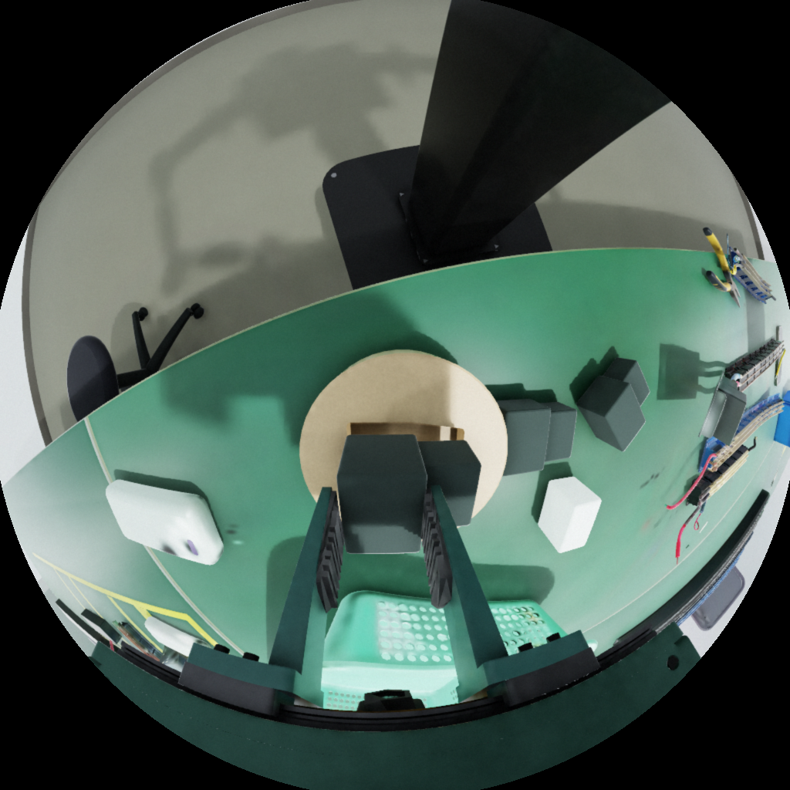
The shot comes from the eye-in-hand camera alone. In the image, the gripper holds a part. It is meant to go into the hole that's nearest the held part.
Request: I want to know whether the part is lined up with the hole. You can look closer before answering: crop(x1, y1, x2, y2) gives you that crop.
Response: crop(320, 360, 530, 570)
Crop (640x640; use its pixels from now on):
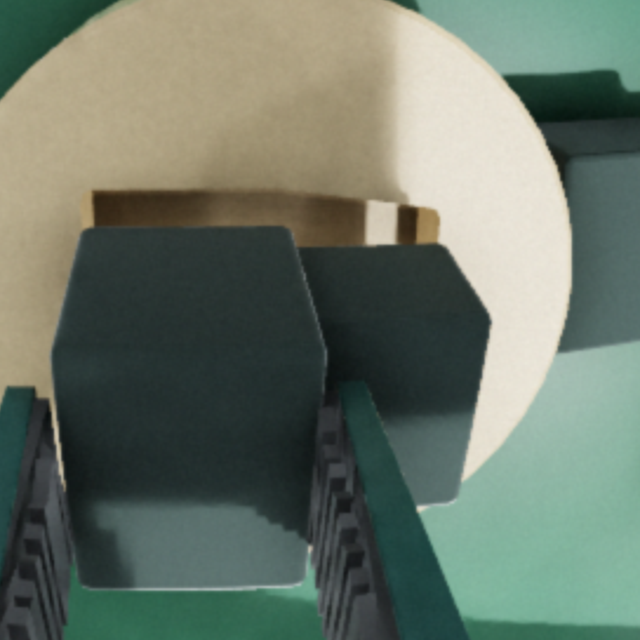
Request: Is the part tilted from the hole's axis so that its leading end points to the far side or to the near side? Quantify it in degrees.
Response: 4.7 degrees to the near side
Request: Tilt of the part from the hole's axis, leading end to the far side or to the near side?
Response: Near side
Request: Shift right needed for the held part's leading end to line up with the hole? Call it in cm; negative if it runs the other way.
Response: +0.04
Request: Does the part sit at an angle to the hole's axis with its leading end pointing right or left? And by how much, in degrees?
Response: 0.4 degrees left
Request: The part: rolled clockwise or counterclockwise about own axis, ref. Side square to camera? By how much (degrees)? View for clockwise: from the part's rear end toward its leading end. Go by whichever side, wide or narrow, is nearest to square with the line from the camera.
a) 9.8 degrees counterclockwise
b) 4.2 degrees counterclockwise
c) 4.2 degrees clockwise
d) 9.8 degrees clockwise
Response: d
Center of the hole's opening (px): (262, 314)
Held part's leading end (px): (264, 340)
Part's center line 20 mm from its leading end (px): (275, 408)
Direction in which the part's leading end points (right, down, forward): [-0.05, -0.28, 0.96]
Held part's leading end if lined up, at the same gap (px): (266, 341)
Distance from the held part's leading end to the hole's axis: 0.04 cm
